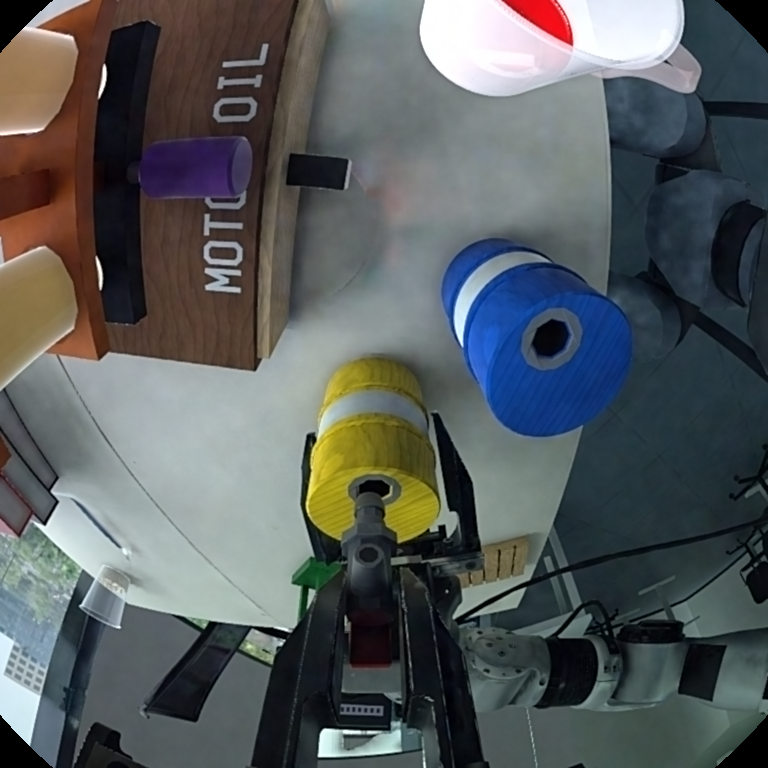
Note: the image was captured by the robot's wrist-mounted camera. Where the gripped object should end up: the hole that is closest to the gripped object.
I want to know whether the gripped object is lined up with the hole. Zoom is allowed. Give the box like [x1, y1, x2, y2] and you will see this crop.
[270, 410, 440, 580]
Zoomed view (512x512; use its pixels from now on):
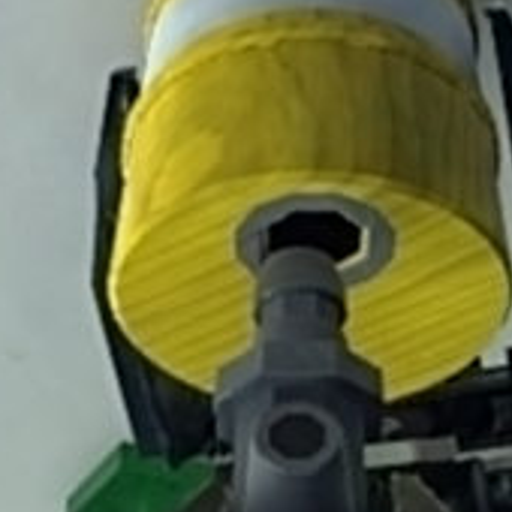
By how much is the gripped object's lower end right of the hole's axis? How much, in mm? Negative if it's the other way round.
-2.0
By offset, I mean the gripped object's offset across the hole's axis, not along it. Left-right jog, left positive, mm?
-2.0 mm
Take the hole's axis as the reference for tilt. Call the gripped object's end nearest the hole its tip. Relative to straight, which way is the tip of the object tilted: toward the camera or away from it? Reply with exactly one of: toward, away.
away
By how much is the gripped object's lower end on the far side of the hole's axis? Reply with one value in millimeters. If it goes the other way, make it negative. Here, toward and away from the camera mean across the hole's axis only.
-3.1
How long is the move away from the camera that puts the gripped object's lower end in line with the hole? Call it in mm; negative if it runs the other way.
3.1
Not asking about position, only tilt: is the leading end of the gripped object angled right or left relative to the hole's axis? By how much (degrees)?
0°
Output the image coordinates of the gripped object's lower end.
[300, 270]
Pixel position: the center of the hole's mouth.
[314, 244]
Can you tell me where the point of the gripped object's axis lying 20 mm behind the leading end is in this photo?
[299, 394]
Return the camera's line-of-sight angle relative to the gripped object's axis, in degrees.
48
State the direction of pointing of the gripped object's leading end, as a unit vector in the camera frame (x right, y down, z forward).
[-0.03, -0.48, 0.88]
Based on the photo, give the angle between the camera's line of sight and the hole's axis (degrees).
51
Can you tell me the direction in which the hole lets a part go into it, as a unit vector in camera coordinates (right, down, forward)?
[-0.03, -0.55, 0.83]
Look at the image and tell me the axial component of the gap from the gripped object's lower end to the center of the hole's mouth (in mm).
6.9
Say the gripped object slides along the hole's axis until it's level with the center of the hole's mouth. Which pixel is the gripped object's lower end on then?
[300, 230]
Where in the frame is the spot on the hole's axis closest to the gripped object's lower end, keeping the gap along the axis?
[315, 284]
